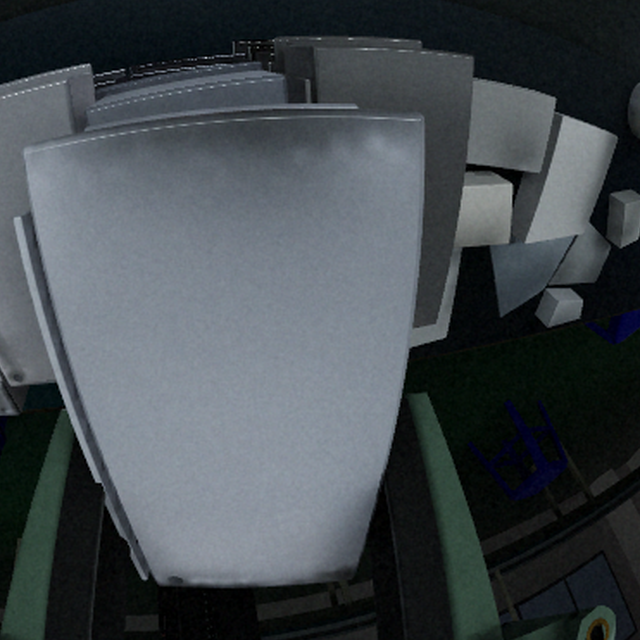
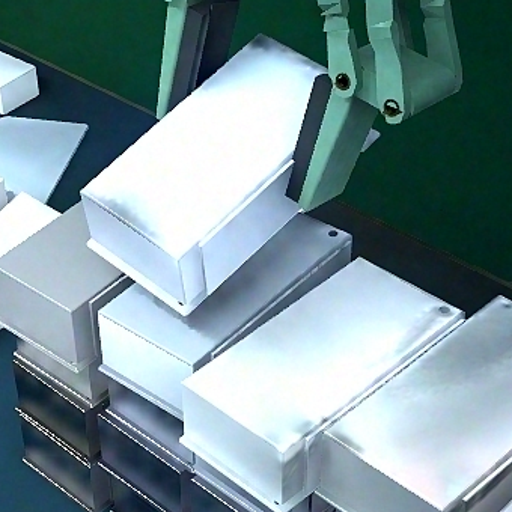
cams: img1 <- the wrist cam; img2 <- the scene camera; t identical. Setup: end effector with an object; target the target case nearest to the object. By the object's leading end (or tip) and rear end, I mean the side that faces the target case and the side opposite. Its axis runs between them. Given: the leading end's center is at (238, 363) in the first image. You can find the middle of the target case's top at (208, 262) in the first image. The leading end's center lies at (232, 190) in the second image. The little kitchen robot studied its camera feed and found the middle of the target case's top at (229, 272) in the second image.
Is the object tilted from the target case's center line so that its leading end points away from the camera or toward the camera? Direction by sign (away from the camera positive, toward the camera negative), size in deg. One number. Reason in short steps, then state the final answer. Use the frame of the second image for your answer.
Leading end at (232, 190)
30 mm back along its center line: (228, 139)
If it were straight, that would be at (232, 125)
The difference has a component of 11.5 px toward the camera
At about 1.51 px/mm, that's 11.5 / 1.51 = 7.6 mm
Its rear end leans asin(7.6 / 30) = 15° that way, so its leading end points away from the camera
Final answer: 15

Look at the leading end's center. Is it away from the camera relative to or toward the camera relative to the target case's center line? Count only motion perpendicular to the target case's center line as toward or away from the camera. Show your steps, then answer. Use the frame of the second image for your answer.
The second image: leading end at (232, 190), target case at (229, 272)
The first image: leading end at (238, 363), target case at (208, 262)
Let g be the gap along the axis, d the offset away from the second image's camera, and s the offset to the right in the second image
s ≈ 1.7 mm
In the second image it looks 32.3 mm out along the axis: 0.76 g + 0.64 d = 32.3
In the first image it looks 3.4 mm across the axis (right is positive): 0.66 d - 0.75 s = 3.4
Solving: g = 36.5 mm, d = 7.1 mm
Final answer: away

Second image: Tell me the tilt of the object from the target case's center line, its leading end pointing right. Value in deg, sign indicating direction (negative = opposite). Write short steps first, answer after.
Leading end at (232, 190)
30 mm back along its center line: (228, 139)
If it were straight, that would be at (232, 125)
The difference has a component of 4.3 px left
At about 2.73 px/mm, that's 4.3 / 2.73 = 1.6 mm
Its rear end leans asin(1.6 / 30) = 3° that way, so its leading end points right
Final answer: 3

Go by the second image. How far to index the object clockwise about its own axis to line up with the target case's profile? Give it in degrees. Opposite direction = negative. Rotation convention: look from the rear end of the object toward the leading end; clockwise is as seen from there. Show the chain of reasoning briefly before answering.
Across its leading end, its midline runs from (134, 279) to (326, 104)
Matched to the target case, that would run from (140, 284) to (320, 100)
So it's rolled about 3° clockwise
Final answer: -3
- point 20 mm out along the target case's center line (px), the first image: (214, 302)
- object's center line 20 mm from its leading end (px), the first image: (237, 419)
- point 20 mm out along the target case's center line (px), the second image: (228, 234)
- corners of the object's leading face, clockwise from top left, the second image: (85, 244), (275, 75), (381, 134), (185, 317)
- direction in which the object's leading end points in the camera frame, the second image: [0.24, 0.52, 0.82]
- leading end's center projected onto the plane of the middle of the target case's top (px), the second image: (233, 261)
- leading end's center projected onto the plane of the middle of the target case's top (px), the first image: (222, 279)

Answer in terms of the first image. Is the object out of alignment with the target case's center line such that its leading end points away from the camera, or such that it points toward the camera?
away

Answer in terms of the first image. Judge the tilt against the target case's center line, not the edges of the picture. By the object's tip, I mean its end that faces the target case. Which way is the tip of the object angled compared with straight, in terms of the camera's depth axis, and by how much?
Away from the camera, 13°
